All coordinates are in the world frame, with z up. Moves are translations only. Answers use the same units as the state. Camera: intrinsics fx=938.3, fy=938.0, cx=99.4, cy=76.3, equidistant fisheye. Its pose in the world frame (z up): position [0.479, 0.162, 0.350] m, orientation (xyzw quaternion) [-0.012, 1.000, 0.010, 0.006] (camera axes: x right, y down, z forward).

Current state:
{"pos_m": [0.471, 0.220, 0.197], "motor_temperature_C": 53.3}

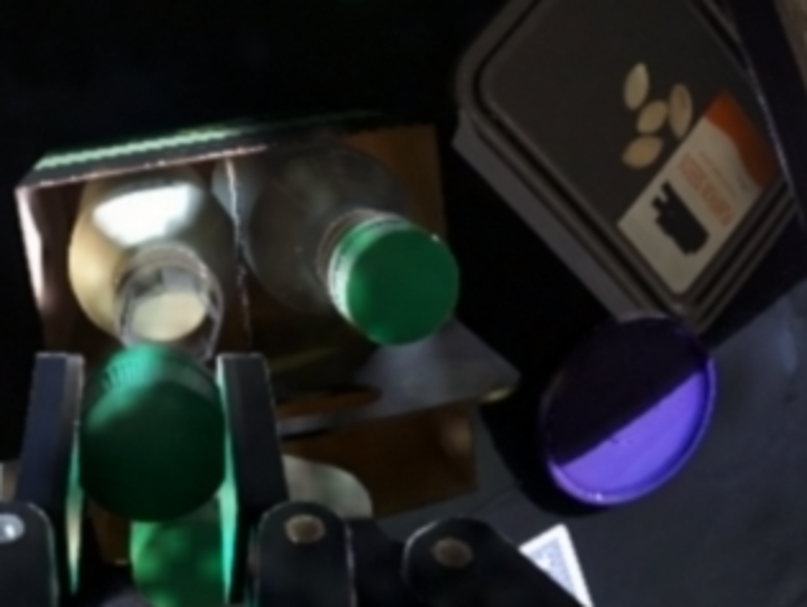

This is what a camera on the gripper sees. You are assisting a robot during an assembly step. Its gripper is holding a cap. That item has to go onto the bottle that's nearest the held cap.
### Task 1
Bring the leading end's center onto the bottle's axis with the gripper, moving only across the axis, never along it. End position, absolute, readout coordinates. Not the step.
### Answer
[0.465, 0.216, 0.197]
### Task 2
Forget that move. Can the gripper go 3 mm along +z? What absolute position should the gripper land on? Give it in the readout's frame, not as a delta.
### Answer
[0.471, 0.220, 0.200]
